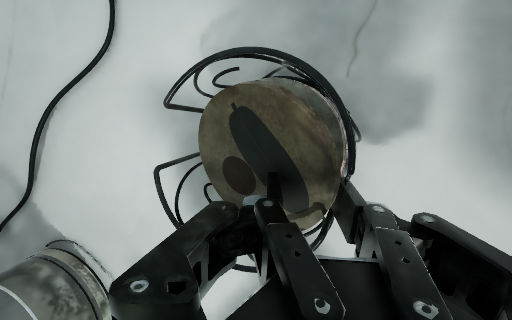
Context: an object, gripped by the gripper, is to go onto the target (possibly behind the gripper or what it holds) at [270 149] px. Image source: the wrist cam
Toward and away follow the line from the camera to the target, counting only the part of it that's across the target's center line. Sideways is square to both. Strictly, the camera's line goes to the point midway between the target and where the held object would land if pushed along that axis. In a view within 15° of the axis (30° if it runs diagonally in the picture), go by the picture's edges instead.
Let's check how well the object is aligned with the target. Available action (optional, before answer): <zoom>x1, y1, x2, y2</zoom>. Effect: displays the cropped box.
<zoom>130, 40, 370, 280</zoom>
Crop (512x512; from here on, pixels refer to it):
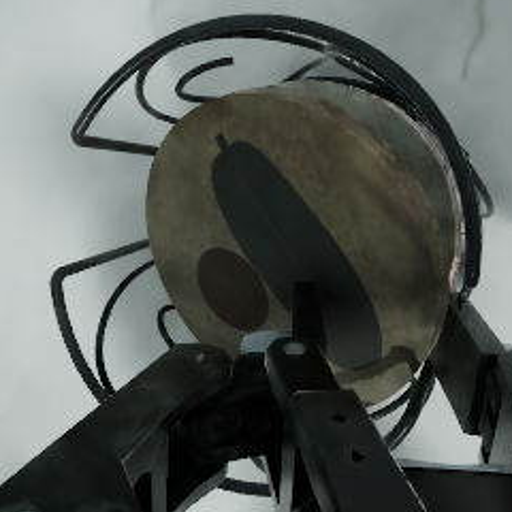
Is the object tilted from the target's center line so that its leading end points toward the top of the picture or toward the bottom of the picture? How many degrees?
6.4° up
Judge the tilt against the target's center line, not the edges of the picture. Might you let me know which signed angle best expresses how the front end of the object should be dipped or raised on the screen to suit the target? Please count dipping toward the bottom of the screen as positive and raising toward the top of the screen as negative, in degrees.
+6.4°
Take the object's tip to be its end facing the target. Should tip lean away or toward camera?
away
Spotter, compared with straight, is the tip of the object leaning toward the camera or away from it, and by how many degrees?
Toward the camera, 21.3°
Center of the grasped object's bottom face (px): (287, 254)
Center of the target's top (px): (299, 234)
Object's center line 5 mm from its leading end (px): (278, 261)
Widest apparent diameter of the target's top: 299 px
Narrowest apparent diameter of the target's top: 283 px
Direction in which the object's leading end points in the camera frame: [0.56, -0.40, 0.72]
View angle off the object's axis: 42.2°
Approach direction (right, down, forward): [0.34, -0.17, 0.93]
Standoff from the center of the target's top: 21 mm
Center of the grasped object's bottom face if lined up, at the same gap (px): (279, 243)
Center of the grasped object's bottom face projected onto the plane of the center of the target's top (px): (306, 244)
